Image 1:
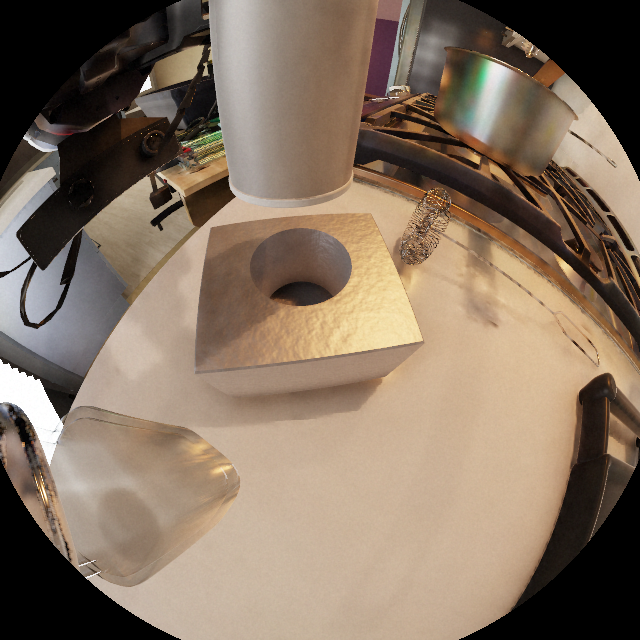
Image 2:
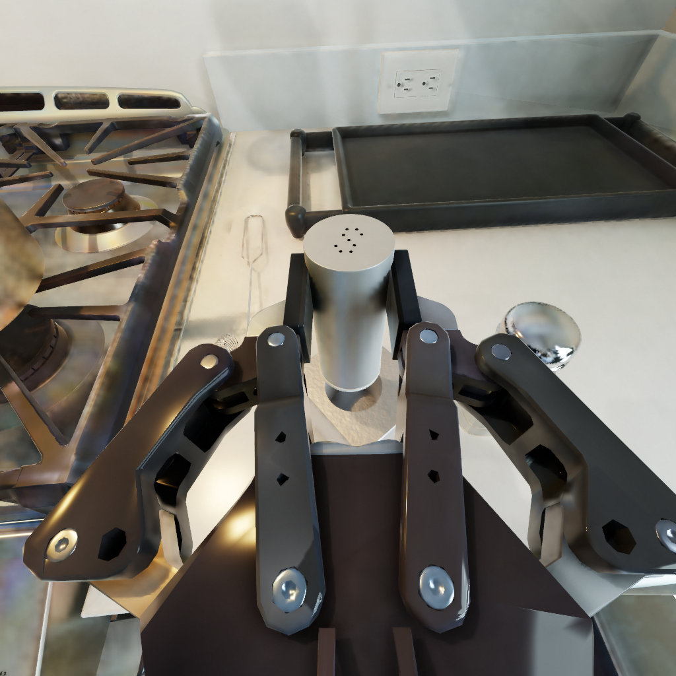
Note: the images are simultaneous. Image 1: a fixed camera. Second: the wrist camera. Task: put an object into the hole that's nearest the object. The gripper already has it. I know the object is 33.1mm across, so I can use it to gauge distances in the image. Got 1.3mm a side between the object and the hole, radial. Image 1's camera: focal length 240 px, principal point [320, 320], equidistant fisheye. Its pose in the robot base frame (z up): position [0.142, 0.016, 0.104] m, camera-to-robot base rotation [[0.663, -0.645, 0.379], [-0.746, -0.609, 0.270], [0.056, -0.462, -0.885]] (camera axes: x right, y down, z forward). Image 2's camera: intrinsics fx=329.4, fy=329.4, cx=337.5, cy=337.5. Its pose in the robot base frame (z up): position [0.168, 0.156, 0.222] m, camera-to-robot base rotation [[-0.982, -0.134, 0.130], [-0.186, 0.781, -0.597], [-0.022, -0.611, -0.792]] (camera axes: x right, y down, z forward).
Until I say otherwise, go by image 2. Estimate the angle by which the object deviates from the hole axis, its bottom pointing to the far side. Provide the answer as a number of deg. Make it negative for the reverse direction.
+0.5
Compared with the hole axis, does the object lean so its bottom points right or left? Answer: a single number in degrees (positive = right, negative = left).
+0.5
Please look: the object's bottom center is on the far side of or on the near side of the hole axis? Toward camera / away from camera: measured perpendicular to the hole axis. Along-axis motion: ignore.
near side
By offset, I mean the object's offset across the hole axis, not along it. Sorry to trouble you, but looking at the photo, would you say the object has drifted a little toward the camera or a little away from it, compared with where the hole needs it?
toward
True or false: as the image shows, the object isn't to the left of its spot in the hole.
False
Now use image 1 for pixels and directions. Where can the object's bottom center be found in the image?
[290, 175]
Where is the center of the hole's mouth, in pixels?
[300, 261]
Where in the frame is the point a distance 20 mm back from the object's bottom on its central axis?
[290, 104]
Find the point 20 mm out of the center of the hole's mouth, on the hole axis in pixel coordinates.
[300, 215]
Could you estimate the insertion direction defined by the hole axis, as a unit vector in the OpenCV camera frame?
[-0.06, 0.46, 0.89]
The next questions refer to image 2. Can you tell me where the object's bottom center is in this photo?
[349, 364]
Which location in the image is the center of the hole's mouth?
[353, 385]
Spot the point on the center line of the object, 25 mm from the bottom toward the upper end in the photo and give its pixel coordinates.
[349, 336]
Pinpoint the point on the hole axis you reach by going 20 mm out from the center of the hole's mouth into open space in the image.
[354, 367]
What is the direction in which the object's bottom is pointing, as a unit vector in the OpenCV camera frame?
[0.03, 0.60, 0.80]
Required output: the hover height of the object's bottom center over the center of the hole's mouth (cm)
3.08 cm
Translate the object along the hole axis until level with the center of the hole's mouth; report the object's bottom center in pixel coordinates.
[349, 392]
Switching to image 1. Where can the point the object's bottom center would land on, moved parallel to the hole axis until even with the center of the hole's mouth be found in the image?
[293, 251]
